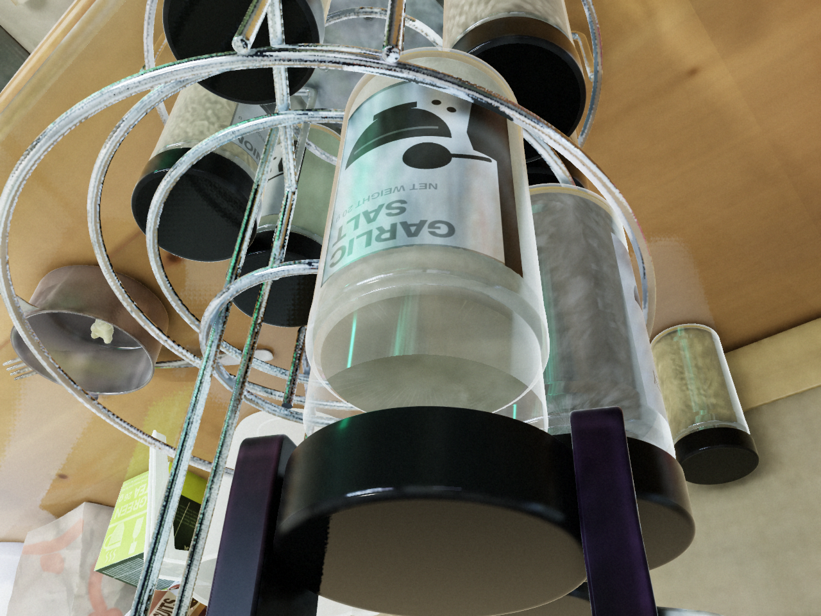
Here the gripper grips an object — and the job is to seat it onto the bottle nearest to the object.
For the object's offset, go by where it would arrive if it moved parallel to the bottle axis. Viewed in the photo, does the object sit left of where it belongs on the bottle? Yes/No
No
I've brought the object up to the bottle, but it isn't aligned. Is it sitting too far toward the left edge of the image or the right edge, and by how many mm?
The right edge, 2 mm
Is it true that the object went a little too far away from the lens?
No
